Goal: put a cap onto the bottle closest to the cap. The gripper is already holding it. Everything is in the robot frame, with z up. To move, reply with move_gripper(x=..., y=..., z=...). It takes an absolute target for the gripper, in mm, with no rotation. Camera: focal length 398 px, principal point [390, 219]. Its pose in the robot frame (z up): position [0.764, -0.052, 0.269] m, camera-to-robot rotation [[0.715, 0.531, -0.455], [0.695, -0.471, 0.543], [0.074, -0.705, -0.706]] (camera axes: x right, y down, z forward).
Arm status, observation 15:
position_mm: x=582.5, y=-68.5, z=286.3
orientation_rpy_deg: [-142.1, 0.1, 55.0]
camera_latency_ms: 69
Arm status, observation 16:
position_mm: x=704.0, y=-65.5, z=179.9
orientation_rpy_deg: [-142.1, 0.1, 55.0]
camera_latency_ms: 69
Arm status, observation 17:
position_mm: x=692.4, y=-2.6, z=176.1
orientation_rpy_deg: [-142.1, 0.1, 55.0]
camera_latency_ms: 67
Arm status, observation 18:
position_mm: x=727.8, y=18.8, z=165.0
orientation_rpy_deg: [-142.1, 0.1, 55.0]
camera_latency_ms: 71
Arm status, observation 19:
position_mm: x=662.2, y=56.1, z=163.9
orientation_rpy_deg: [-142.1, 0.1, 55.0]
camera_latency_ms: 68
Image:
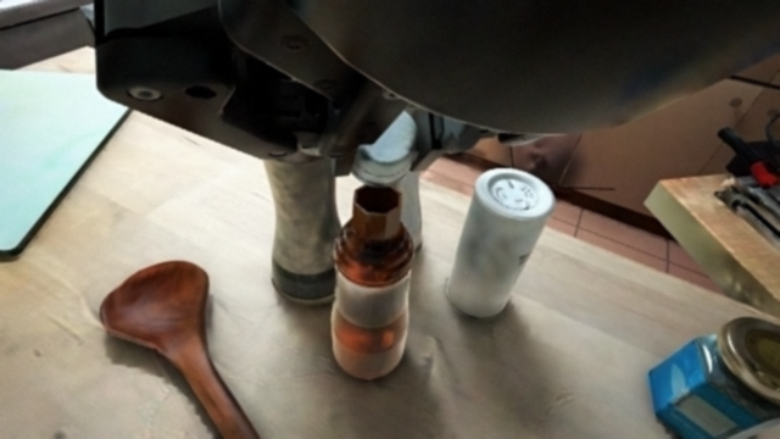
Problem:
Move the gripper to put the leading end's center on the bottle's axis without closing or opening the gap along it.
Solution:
move_gripper(x=665.8, y=53.6, z=163.9)

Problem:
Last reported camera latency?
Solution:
68 ms

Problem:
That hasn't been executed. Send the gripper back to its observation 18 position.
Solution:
move_gripper(x=727.8, y=18.8, z=165.0)
